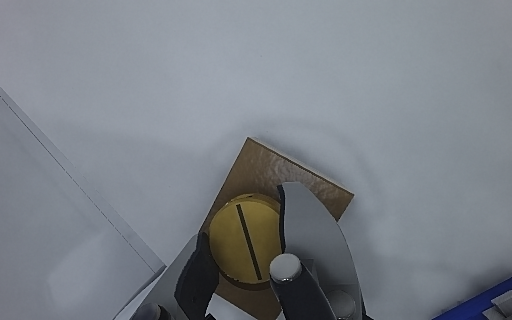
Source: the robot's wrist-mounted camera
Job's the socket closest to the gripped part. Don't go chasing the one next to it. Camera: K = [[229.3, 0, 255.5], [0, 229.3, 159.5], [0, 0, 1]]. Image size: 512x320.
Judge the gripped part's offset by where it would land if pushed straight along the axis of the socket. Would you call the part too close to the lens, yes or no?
Yes
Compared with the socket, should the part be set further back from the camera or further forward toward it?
Further back
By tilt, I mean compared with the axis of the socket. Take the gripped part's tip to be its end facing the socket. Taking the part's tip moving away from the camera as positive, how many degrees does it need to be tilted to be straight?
-4.0°
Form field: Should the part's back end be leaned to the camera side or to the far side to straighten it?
The back end should be leaned 4.0° to the far side.
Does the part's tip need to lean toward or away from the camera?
It needs to lean toward the camera.
